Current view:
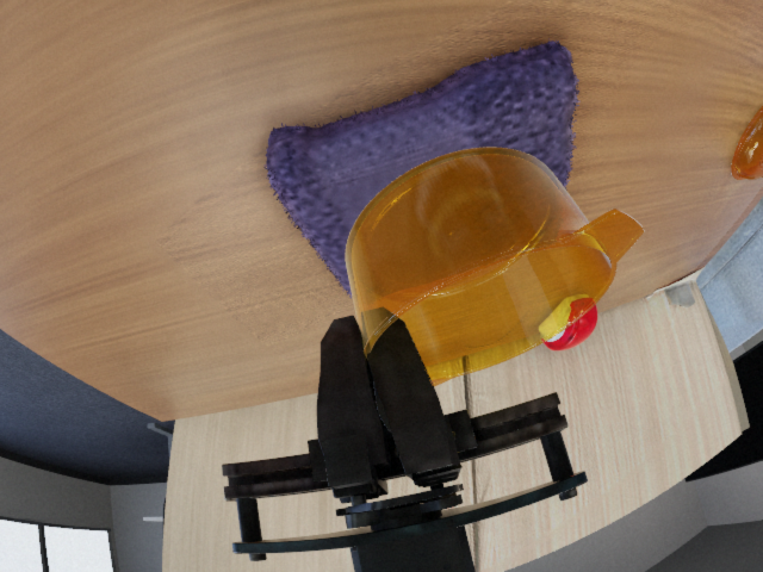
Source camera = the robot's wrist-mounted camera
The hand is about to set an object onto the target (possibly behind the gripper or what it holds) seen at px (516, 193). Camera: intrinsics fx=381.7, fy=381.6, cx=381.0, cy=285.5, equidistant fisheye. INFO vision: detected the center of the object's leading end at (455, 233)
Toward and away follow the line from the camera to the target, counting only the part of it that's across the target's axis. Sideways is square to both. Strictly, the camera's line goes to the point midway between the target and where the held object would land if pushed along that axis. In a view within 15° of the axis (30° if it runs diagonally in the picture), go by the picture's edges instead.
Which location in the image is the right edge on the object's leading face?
(552, 181)
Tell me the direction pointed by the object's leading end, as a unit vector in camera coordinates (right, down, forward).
[-0.24, -0.83, 0.51]
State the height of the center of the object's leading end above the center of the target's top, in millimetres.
7
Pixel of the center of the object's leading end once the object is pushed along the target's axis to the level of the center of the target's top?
(448, 218)
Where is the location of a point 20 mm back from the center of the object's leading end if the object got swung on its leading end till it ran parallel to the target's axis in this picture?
(476, 279)
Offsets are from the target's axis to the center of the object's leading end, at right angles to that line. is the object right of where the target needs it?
no
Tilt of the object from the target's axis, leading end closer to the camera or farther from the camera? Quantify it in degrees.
1° closer
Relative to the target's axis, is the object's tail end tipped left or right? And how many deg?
1° left
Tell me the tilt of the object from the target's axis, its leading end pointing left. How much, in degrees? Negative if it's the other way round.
-1
